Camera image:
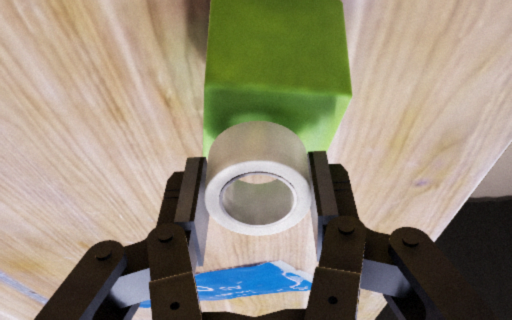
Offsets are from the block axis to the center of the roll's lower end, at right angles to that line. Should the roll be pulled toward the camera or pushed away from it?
pulled

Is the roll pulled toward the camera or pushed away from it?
pushed

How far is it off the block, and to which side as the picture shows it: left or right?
5.1 mm to the left

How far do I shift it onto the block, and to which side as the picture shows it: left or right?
5.1 mm to the right

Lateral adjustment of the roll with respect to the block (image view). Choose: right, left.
Right

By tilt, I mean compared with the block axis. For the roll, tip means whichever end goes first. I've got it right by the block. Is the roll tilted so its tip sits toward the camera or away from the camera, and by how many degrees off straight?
Tip away from the camera, 20°
